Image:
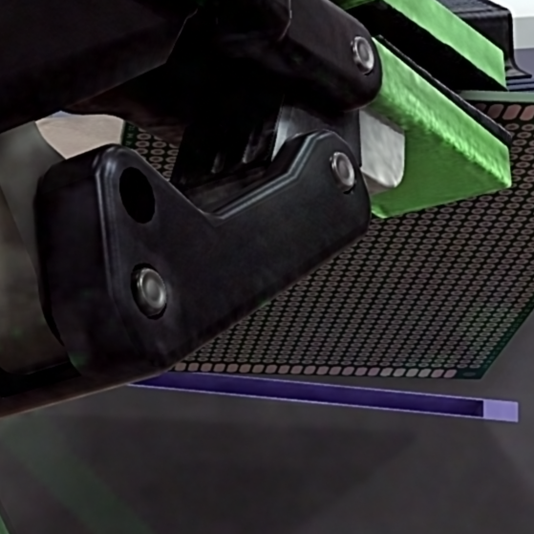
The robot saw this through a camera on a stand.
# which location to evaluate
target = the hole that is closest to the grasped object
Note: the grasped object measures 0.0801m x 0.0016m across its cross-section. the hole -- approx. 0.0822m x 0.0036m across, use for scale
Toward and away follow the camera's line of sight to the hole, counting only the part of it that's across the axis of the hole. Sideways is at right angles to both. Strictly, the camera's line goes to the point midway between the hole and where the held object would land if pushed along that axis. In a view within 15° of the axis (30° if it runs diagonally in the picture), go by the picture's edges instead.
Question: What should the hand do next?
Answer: Twist the grasped object 4° clockwise, as seen from its tail end. Shift the grasped object 2.6 mm to the right and 1.6 mm further from the camera. Then slide it straight in.

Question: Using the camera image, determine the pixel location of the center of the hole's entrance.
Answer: [285, 390]

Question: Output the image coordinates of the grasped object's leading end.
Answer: [281, 371]

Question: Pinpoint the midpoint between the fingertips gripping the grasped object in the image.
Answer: [437, 135]

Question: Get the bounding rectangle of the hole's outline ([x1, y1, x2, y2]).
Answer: [83, 362, 483, 417]

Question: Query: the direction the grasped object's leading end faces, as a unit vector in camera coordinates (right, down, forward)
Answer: [-0.10, 0.35, 0.93]

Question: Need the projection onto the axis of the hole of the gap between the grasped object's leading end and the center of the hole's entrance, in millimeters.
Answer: 11.7 mm

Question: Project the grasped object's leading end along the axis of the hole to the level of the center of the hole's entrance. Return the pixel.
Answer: [270, 390]

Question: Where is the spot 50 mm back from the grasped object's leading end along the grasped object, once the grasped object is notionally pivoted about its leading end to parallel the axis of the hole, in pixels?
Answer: [333, 275]

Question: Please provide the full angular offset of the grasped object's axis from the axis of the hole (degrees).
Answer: 2°
